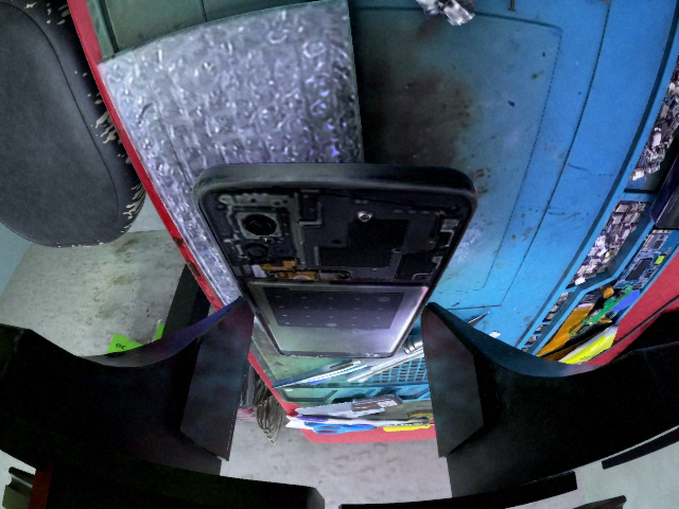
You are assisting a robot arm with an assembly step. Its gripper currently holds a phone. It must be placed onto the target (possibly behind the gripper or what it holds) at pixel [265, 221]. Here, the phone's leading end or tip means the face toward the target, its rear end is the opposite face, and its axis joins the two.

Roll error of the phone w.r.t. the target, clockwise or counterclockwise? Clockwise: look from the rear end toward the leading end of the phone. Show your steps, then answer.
Across its leading end, its midline runs from (252, 294) to (420, 298)
Matched to the target, that would run from (255, 299) to (421, 294)
So it's rolled about 7° clockwise
Final answer: Clockwise

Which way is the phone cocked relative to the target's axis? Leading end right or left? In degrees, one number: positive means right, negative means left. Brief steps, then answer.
Leading end at (335, 297)
10 mm back along its center line: (335, 319)
If it were straight, that would be at (335, 317)
The difference has a component of 0.4 px right
At about 2.39 px/mm, that's 0.4 / 2.39 = 0.2 mm
Its rear end leans asin(0.2 / 10) = 1° that way, so its leading end points left
Final answer: -1

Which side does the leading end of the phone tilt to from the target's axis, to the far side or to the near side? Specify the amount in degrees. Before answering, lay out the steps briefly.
If it were straight, the phone would be seen about 56° from end-on
It's seen about 66° from end-on
Its rear end leans 66 - 56 = 10° to the far side, so its leading end points to the near side
Final answer: Near side, 10 degrees

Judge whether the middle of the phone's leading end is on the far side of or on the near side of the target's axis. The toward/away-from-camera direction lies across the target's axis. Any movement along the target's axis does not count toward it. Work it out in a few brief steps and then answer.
Leading end at (335, 297), target at (265, 221)
Gap along the axis ≈ 23.8 mm
Pushed straight on, it lands at (336, 255)
Its miss has a component of 25.5 px to the far side
Scale that way ≈ 1.51 px/mm
Offset = 25.5 / 1.51 = 16.9 mm
Final answer: Far side

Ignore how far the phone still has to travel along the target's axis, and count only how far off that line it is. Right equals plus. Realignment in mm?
-34.0 mm

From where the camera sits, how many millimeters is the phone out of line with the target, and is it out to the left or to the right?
34.0 mm, to the right

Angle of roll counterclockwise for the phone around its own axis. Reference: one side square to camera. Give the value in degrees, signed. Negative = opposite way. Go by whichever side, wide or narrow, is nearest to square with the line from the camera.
1
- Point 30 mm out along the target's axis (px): (253, 276)
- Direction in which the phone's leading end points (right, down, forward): [0.02, -0.86, 0.51]
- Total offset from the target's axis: 38.0 mm
